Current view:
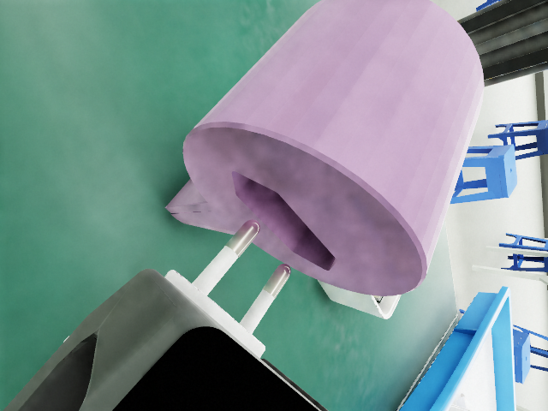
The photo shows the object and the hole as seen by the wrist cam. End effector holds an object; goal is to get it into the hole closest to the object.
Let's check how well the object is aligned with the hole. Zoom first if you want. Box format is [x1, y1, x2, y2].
[140, 90, 390, 340]
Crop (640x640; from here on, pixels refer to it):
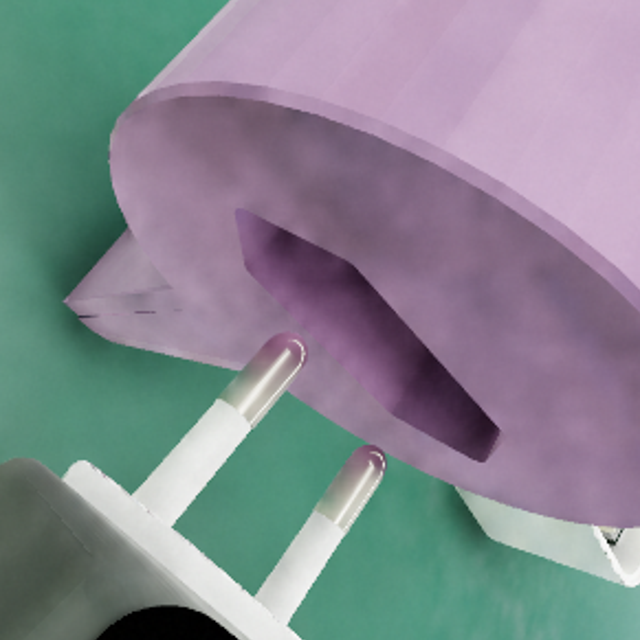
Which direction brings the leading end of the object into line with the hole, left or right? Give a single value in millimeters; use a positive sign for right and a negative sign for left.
0.4
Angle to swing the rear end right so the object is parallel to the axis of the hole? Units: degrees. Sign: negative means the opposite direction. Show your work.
Leading end at [342, 397]
10 mm back along its center line: [278, 482]
If it were straight, that would be at [285, 487]
The difference has a component of 9.0 px left
At about 11.12 px/mm, that's 9.0 / 11.12 = 0.8 mm
Its rear end leans asin(0.8 / 10) = 5° that way, so its leading end points right
Final answer: 5
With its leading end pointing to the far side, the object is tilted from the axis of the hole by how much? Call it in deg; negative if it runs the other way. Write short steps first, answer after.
Leading end at [342, 397]
10 mm back along its center line: [278, 482]
If it were straight, that would be at [285, 487]
The difference has a component of 0.4 px to the near side
At about 1.67 px/mm, that's 0.4 / 1.67 = 0.2 mm
Its rear end leans asin(0.2 / 10) = 1° that way, so its leading end points to the far side
Final answer: 1
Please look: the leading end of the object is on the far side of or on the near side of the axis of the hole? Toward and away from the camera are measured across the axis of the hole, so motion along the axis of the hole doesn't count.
Far side
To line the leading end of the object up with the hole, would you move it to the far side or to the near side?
Near side
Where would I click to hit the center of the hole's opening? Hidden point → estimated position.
[375, 352]
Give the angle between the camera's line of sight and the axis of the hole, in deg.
69
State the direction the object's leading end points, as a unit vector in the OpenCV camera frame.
[0.57, -0.71, 0.42]
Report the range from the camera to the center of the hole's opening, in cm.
6.1 cm
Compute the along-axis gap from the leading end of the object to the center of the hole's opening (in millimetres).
2.4
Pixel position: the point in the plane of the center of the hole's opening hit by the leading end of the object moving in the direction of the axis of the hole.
[354, 377]
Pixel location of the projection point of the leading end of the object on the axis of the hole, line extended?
[361, 375]
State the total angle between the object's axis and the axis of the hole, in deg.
5
